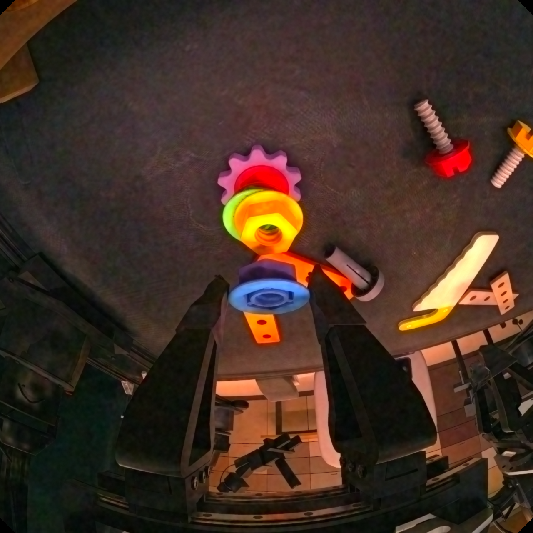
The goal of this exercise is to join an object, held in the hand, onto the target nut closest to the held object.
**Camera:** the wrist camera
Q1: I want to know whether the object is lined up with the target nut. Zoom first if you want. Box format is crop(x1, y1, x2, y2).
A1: crop(190, 170, 360, 340)
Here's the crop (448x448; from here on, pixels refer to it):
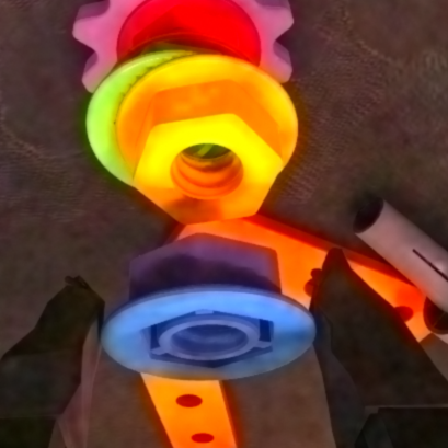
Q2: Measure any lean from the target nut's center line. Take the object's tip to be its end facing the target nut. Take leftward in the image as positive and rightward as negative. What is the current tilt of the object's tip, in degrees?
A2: 2°
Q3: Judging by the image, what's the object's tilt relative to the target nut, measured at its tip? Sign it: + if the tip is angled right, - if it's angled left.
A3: -2°
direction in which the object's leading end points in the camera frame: [-0.03, -0.85, 0.52]
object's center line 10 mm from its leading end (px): (208, 329)
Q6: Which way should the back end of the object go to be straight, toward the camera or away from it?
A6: Toward the camera, by 11°.
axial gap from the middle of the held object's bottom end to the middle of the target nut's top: 1.5 cm
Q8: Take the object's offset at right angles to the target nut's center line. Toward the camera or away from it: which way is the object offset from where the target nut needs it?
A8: Away
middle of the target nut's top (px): (206, 173)
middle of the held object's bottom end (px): (206, 275)
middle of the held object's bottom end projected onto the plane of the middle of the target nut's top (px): (205, 212)
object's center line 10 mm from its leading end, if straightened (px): (206, 323)
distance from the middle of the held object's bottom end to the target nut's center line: 1.0 cm
